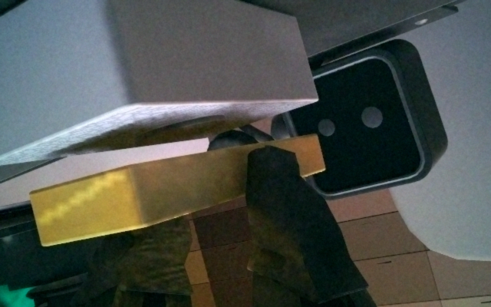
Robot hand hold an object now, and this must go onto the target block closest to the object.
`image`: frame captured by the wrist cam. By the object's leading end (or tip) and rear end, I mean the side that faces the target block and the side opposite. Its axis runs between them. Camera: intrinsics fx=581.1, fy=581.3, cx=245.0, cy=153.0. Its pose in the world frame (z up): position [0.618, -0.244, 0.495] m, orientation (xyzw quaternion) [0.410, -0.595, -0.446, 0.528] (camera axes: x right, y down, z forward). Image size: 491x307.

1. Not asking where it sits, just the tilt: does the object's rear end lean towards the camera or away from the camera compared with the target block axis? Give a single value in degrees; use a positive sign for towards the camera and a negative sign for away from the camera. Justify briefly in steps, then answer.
If it were straight, the object would be seen about 86° from end-on
It's seen about 88° from end-on
Its rear end leans 88 - 86 = 2° away from the camera, so its leading end points towards the camera
Answer: -2

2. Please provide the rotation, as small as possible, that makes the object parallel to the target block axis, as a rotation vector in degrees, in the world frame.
[2, 1, 0]

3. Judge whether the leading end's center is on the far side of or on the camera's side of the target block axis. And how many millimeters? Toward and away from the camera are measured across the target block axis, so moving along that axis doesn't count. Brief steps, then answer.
Leading end at x=200, y=154, target block at x=181, y=133
Gap along the axis ≈ 4.4 mm
Pushed straight on, it lands at x=195, y=135
Its miss has a component of 5.2 px away from the camera
Scale that way ≈ 0.48 px/mm
Offset = 5.2 / 0.48 = 10.8 mm
Answer: Far side, 10.8 mm

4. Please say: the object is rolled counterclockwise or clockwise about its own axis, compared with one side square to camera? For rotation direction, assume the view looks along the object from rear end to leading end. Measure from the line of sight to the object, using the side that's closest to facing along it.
Counterclockwise

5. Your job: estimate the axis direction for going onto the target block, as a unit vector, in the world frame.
[0.00, 0.00, -1.00]

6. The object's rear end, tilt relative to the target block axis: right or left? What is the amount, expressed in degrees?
Left, 2 degrees

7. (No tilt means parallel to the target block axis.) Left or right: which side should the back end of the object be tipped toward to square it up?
Right

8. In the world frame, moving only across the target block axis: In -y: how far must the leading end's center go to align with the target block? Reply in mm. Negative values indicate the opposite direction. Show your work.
Move right ≈ -2.8 mm, along [-0.18, -0.98, 0.00]
Move away from the camera ≈ -10.8 mm, along [-0.98, 0.18, 0.00]
y: -2.8 × -0.98 + -10.8 × 0.18 = 0.8 mm
Answer: -0.8
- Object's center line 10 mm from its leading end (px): x=210, y=198
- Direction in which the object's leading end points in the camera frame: [-0.23, -0.97, 0.02]
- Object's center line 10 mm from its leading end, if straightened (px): x=212, y=198
